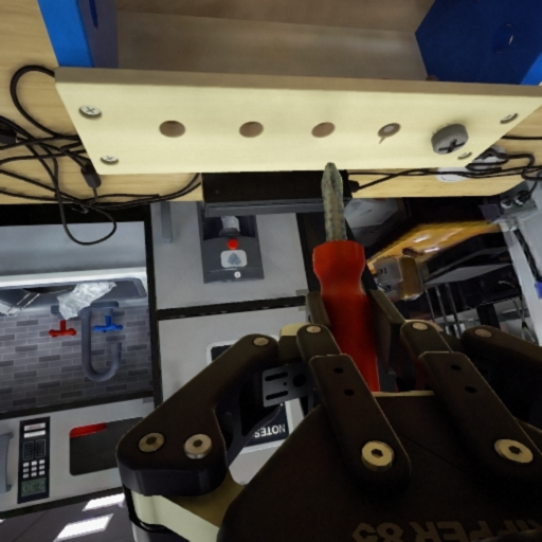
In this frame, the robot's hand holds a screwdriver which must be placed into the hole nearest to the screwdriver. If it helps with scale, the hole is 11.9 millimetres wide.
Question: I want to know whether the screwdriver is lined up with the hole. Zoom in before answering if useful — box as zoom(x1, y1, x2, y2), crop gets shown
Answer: zoom(260, 90, 390, 220)
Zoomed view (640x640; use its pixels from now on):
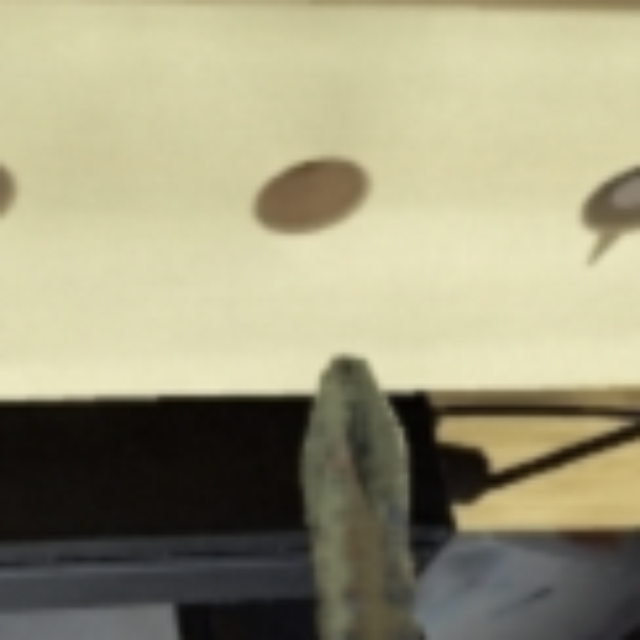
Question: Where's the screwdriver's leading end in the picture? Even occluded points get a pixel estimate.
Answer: [344, 364]
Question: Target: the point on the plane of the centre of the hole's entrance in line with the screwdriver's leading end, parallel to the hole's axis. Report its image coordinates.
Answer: [314, 217]
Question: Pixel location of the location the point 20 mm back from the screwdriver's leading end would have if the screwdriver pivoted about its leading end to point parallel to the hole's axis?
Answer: [378, 527]
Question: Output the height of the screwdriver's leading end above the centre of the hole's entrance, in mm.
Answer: 19.1 mm
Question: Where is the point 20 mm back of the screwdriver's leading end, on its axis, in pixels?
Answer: [358, 518]
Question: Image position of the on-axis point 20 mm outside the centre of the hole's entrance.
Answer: [344, 354]
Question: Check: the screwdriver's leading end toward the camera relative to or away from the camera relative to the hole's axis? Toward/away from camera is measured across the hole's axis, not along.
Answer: away
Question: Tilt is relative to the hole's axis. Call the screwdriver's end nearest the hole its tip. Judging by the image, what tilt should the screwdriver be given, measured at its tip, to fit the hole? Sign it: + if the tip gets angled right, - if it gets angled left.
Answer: -5°
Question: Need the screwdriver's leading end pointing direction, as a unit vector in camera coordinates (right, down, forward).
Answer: [-0.01, -0.93, 0.37]
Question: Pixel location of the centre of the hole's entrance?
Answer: [312, 198]
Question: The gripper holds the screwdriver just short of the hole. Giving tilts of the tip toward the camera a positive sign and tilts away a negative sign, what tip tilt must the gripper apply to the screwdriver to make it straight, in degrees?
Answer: +8°
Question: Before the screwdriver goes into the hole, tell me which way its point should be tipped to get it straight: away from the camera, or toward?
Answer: Toward
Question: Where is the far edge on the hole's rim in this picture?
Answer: [318, 229]
